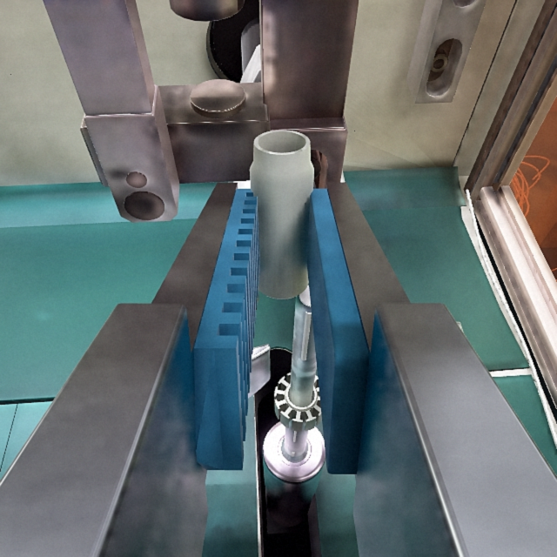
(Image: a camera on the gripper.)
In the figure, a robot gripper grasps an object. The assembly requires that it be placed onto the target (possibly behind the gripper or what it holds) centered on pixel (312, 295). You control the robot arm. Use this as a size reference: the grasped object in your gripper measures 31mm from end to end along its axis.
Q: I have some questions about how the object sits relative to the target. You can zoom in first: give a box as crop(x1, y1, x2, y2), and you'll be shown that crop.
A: crop(140, 170, 390, 420)
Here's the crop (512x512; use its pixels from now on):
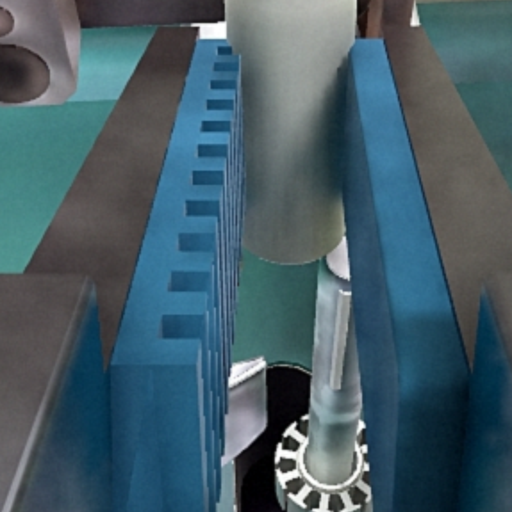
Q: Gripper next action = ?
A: Tilt the object's top 14 deg toward the camera, pivoting on its leading end. Shift the object 7 mm right and 5 mm away from the camera. Then guide it straight on.
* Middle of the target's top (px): x=352, y=256
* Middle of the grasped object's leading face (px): x=290, y=229
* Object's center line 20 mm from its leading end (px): x=290, y=56
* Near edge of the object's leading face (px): x=285, y=267
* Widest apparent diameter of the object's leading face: 110 px
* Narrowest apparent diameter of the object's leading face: 72 px
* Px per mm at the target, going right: 9.0
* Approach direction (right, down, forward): [-0.01, 0.58, 0.81]
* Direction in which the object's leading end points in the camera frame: [0.00, 0.76, 0.65]
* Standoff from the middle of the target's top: 12 mm
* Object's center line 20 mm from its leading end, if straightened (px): x=293, y=92
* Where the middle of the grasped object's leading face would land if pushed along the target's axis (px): x=288, y=290
